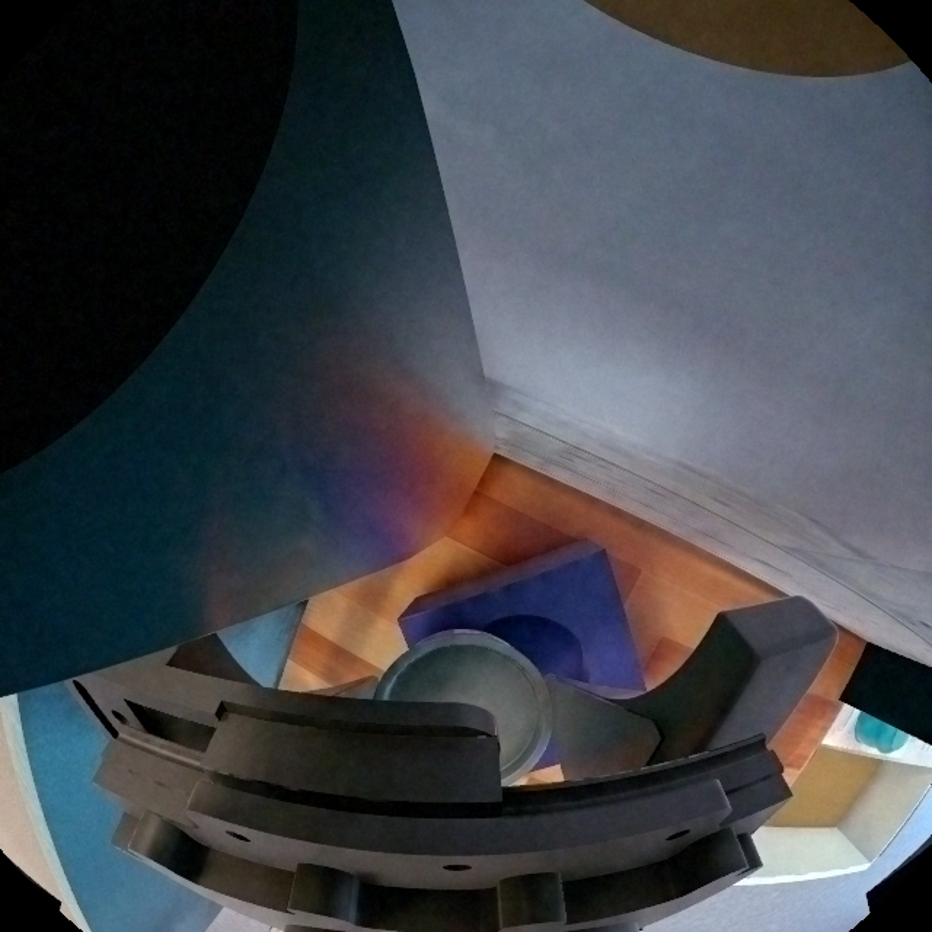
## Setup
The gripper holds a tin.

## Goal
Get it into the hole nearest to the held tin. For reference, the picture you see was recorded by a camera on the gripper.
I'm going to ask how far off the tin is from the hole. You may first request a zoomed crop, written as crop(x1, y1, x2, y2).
crop(280, 440, 660, 820)
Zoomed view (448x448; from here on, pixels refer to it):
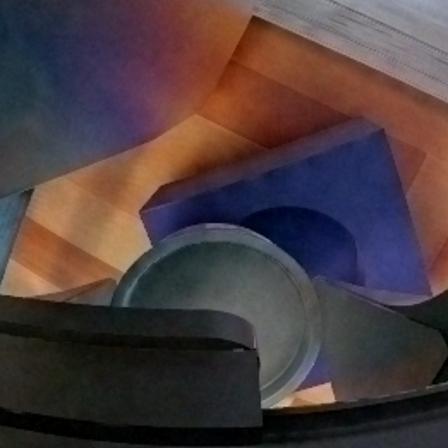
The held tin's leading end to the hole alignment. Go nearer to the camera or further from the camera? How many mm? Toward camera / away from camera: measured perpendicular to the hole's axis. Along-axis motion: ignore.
nearer, 4.5 mm
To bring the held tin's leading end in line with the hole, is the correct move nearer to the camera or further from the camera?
nearer
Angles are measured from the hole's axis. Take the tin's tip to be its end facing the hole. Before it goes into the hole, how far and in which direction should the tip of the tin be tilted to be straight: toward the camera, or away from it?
13° toward the camera
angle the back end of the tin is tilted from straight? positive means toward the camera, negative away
+13°
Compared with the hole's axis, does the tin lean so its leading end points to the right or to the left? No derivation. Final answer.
left
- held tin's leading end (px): (215, 303)
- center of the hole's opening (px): (284, 282)
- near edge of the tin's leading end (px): (218, 222)
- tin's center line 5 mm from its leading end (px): (215, 307)
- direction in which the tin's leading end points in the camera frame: [-0.01, 0.27, 0.96]
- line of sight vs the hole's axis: 26°
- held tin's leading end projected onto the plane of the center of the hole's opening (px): (218, 288)
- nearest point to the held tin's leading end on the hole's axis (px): (286, 297)
